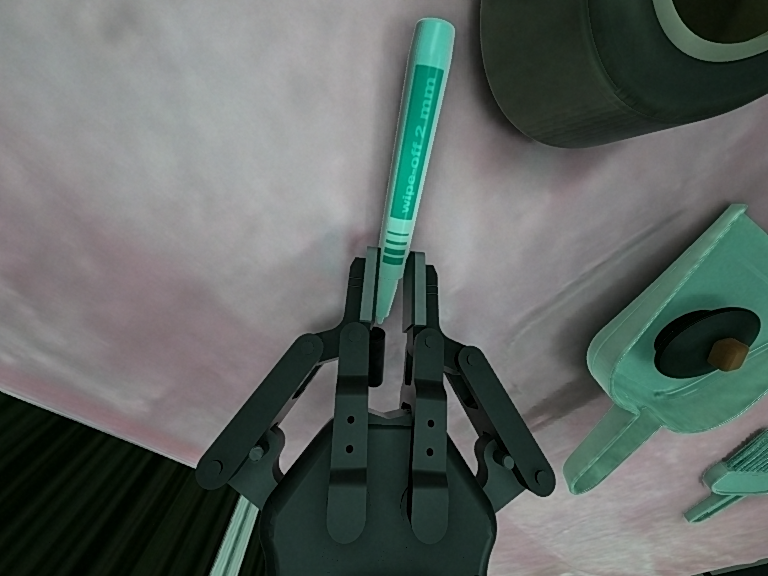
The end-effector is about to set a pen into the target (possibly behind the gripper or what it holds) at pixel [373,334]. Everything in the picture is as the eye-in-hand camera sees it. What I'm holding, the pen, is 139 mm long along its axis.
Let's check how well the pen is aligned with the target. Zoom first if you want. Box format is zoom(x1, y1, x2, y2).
zoom(310, 270, 410, 370)
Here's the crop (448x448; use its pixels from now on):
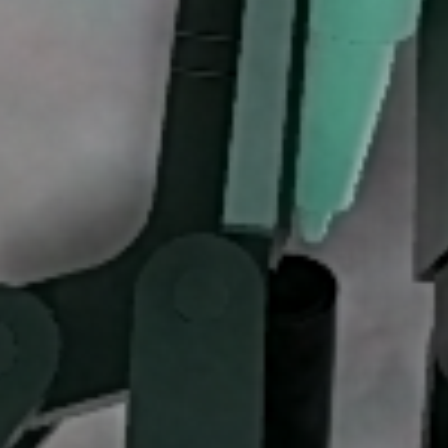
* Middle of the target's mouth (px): (282, 286)
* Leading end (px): (311, 238)
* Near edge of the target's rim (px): (282, 314)
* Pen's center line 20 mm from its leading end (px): (333, 122)
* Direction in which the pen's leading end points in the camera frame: [-0.16, 0.85, 0.51]
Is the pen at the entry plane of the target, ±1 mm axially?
No
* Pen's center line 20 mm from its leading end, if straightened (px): (310, 118)
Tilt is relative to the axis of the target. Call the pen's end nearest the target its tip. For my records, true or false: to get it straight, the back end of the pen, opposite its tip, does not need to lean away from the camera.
False
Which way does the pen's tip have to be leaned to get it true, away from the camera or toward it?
Toward
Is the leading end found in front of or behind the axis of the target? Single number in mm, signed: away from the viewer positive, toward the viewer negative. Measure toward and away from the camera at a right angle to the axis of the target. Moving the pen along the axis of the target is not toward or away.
2
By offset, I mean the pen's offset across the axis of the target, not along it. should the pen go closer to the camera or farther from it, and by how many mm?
closer to the camera, 2 mm
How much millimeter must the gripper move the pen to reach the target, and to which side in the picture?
4 mm to the left
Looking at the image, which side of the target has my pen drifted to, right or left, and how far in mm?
Right, 4 mm
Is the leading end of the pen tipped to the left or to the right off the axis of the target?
Left
